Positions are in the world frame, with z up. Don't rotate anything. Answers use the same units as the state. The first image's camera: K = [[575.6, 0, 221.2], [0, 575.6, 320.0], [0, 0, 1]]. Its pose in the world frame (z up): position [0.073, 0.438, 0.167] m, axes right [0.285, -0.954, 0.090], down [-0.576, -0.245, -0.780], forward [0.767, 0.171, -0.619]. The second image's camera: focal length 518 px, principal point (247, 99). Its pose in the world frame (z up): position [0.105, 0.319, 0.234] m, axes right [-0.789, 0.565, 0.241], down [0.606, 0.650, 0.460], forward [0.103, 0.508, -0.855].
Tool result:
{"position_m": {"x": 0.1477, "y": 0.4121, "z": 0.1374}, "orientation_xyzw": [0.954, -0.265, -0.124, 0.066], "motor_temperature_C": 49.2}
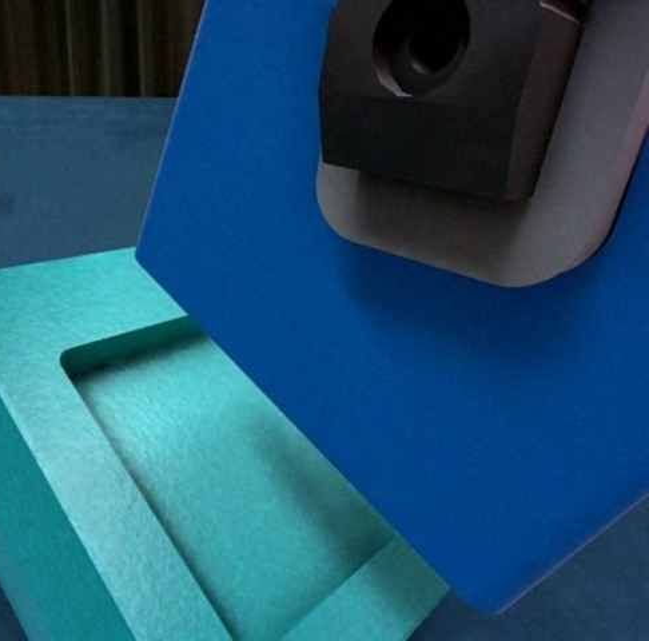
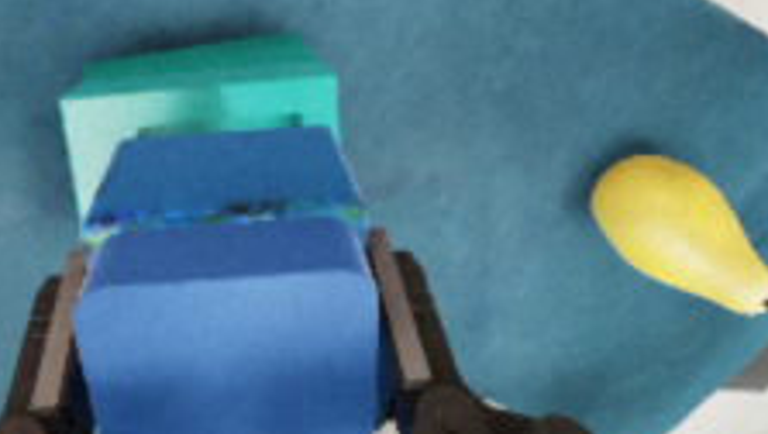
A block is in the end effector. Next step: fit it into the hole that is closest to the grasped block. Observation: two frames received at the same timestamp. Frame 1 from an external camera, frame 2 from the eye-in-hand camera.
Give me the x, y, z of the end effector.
{"x": 0.1477, "y": 0.4121, "z": 0.1374}

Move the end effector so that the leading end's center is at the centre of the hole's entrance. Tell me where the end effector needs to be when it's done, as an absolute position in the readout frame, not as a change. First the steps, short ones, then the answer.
Now at {"x": 0.1477, "y": 0.4121, "z": 0.1374}
Move by {"x": 0.0066, "y": 0.0192, "z": -0.0358}
x: 0.1477 + 0.0066 = 0.1543
y: 0.4121 + 0.0192 = 0.4313
z: 0.1374 - 0.0358 = 0.1016
So: {"x": 0.1543, "y": 0.4313, "z": 0.1016}

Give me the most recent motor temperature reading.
49.2 C
